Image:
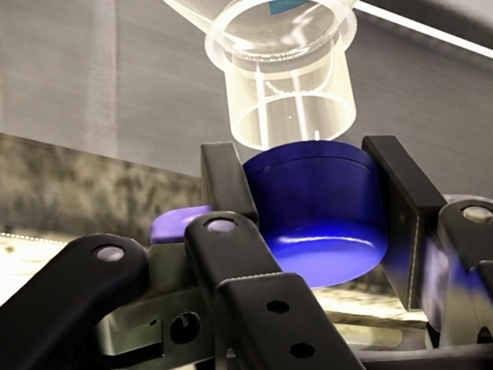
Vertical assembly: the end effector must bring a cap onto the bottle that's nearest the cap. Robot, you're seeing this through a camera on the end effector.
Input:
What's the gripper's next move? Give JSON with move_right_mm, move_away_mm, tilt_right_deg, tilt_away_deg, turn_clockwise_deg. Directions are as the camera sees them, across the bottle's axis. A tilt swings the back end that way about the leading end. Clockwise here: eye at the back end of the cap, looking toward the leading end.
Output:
{"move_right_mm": -0.1, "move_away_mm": -10.3, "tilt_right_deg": -1, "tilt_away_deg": 6, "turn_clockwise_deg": 0}
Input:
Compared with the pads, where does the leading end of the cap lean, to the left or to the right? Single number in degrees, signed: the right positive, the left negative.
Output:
0
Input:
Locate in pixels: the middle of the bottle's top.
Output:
(293, 122)
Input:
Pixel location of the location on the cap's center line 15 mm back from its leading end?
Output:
(313, 242)
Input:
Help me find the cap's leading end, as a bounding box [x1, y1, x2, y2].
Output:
[231, 138, 374, 212]
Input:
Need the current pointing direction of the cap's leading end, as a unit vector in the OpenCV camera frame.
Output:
[-0.05, -0.84, 0.54]
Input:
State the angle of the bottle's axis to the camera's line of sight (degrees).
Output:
62°
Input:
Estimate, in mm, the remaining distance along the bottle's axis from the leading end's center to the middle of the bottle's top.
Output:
8 mm
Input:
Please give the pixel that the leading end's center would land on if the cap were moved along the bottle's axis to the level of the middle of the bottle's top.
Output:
(297, 144)
